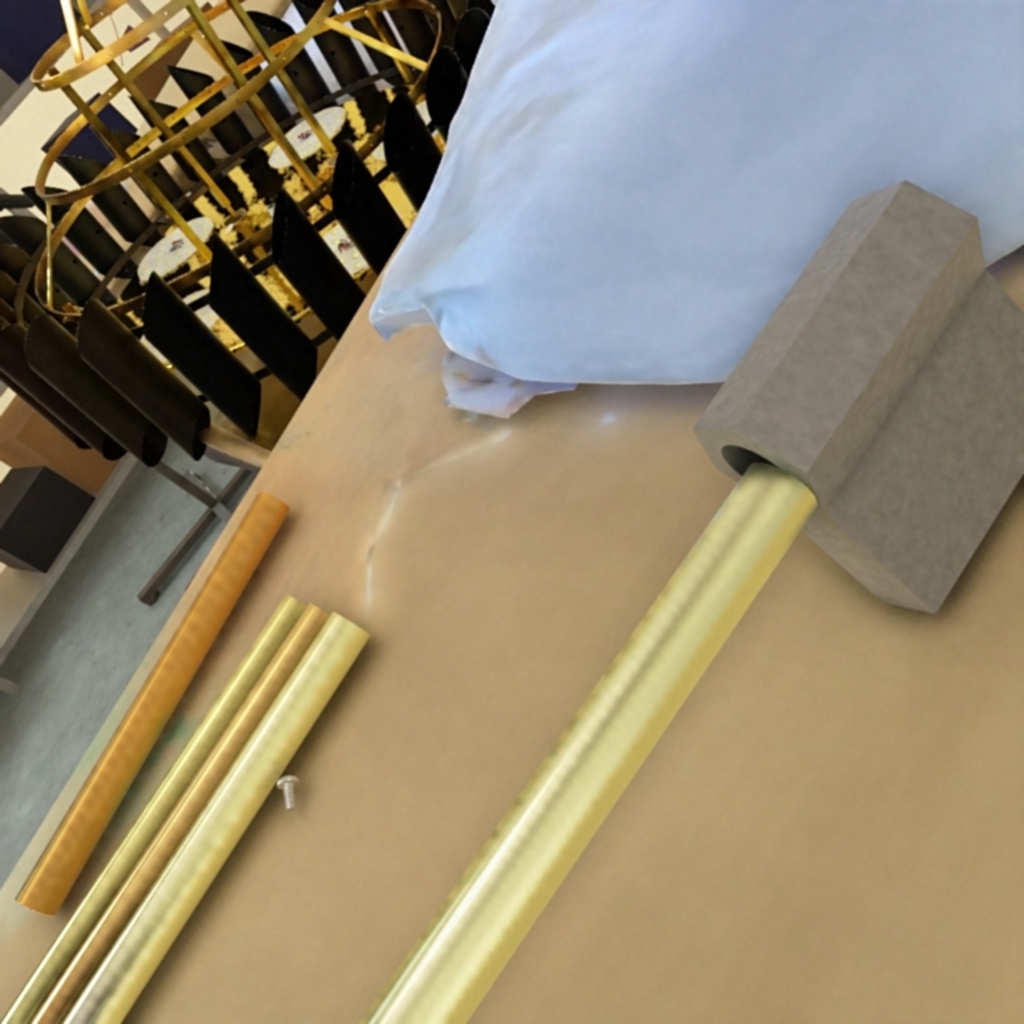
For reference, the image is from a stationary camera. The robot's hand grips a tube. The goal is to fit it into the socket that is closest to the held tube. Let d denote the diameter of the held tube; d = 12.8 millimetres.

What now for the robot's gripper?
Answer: Move the tube 5 mm to the left and 2 mm further from the camera. Then guide it straight in.
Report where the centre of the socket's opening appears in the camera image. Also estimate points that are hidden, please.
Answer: (757, 470)
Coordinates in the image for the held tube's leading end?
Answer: (782, 486)
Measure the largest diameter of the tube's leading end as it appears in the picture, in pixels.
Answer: 78 px
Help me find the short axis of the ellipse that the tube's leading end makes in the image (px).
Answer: 27 px
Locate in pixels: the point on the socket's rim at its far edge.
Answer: (750, 482)
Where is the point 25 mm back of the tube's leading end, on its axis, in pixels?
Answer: (699, 606)
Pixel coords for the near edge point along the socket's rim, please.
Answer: (765, 458)
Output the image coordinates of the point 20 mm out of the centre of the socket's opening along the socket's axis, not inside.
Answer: (693, 565)
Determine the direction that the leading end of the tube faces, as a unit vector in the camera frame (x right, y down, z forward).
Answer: [0.59, -0.79, 0.17]
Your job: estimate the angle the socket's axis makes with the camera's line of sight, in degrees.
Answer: 71 deg
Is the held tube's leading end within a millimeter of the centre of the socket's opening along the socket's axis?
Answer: yes
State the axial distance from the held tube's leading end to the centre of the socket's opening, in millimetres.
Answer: 1 mm
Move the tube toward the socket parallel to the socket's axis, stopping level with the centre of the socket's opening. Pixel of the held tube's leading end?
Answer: (784, 483)
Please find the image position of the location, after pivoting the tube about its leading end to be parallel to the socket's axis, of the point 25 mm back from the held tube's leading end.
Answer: (700, 607)
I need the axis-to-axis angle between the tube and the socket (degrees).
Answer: 2 deg
